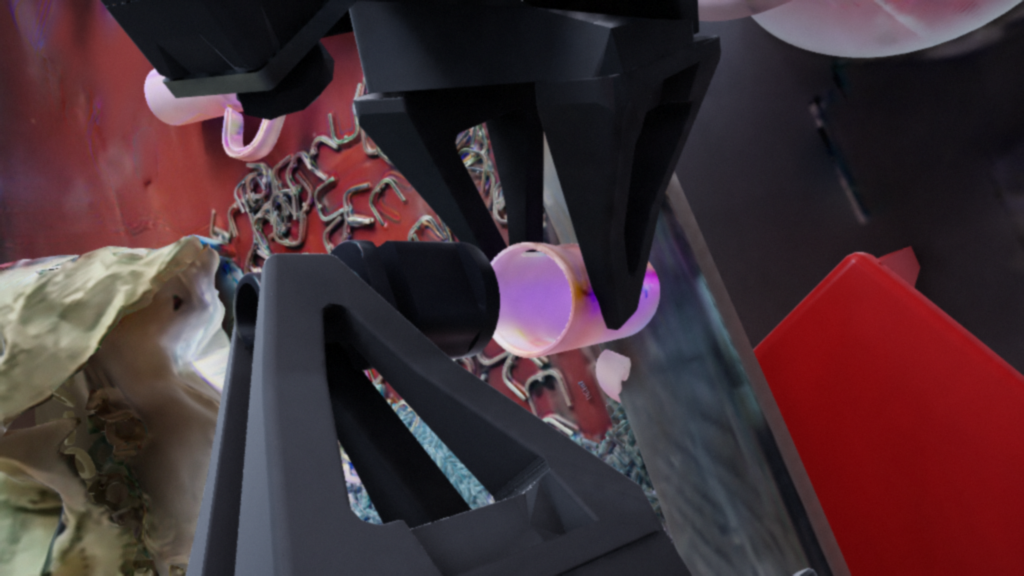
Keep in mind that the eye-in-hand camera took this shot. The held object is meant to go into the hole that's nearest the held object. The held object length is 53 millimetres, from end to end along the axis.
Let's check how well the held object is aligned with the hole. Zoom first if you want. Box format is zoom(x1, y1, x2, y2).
zoom(170, 110, 630, 570)
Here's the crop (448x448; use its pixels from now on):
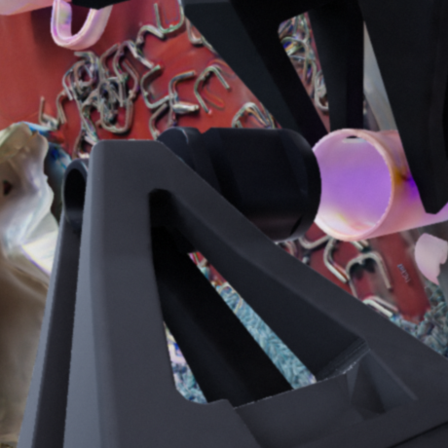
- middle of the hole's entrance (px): (345, 185)
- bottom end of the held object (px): (286, 184)
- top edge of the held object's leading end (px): (282, 128)
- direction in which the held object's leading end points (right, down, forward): [0.73, -0.03, 0.69]
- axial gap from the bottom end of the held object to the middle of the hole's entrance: 27.6 mm
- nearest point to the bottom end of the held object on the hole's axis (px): (285, 191)
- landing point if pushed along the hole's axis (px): (346, 179)
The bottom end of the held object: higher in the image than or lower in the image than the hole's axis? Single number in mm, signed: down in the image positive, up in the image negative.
-1.6
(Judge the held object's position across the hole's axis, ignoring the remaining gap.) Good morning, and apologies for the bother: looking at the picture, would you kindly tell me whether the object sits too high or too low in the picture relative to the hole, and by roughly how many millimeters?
Too high, by 1.6 mm
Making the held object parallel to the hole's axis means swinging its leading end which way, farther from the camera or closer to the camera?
farther
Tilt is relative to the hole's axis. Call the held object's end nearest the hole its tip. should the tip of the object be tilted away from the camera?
yes
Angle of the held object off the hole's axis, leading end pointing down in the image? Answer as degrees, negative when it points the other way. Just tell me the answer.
2
